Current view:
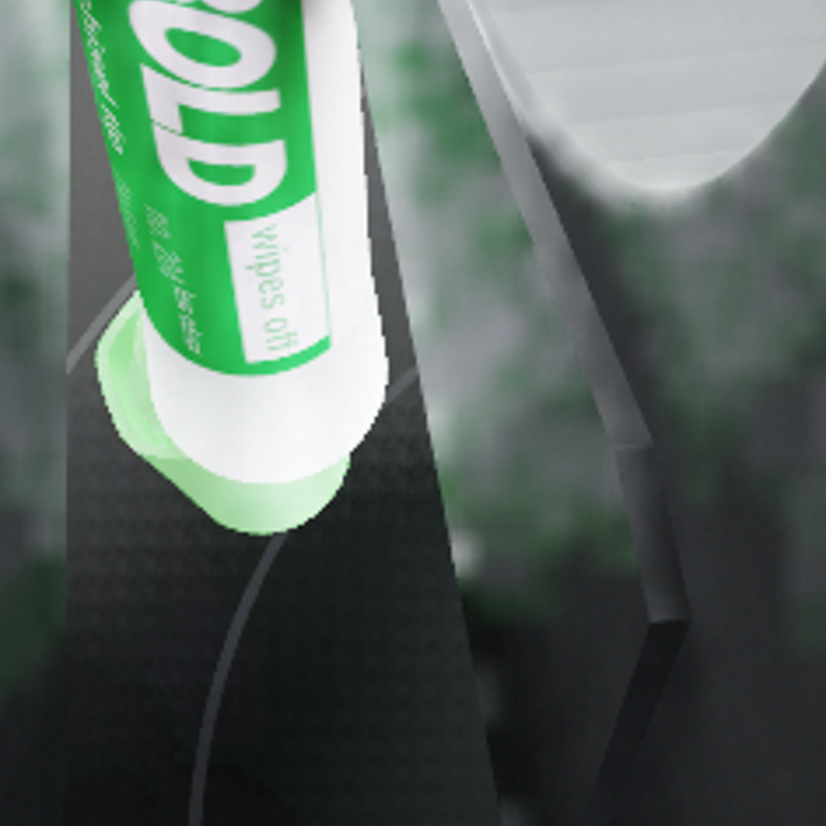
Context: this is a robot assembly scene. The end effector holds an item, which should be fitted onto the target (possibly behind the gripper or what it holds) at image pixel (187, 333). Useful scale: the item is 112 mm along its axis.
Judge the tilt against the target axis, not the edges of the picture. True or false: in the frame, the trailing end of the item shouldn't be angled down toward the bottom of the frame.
False
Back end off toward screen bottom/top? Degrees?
Toward screen top, 1.7°
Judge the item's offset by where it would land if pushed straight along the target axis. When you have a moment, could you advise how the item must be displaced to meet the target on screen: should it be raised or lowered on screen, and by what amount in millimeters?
Raised, 5.6 mm
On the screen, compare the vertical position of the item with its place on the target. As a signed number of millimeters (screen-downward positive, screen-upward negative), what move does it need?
-5.6 mm
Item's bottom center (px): (268, 373)
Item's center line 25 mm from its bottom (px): (248, 231)
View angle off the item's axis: 24.2°
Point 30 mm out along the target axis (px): (81, 176)
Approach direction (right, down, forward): [0.23, 0.49, 0.84]
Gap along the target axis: 3.4 mm
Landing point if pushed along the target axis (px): (278, 388)
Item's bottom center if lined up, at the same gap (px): (177, 317)
